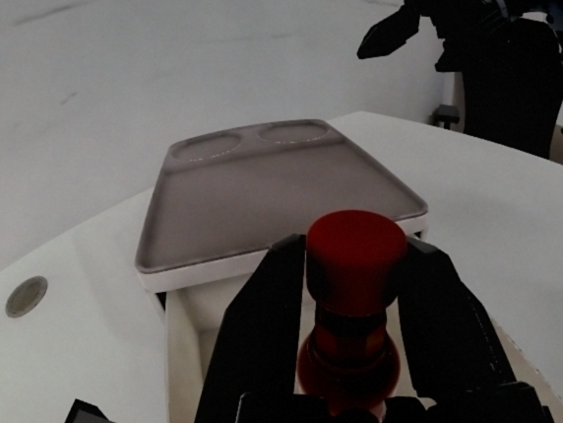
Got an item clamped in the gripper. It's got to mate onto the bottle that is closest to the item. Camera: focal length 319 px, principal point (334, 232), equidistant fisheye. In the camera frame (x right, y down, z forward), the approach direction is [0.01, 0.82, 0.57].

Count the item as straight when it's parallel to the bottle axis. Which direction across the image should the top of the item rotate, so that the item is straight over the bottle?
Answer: Left
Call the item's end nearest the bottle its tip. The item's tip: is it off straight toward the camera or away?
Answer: Toward, by 2.5°.
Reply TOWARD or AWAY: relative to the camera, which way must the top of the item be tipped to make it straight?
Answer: TOWARD
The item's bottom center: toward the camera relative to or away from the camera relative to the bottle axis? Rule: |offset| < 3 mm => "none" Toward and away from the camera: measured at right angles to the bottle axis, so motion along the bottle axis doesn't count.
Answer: Away
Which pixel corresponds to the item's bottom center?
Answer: (352, 283)
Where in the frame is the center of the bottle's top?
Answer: (350, 308)
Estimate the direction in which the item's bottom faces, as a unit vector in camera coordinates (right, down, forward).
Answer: [-0.04, 0.84, 0.54]
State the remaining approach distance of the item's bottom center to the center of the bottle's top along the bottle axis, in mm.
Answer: 7 mm
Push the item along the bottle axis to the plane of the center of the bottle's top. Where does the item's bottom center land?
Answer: (352, 297)
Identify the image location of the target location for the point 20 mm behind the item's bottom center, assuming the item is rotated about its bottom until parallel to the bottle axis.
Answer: (354, 233)
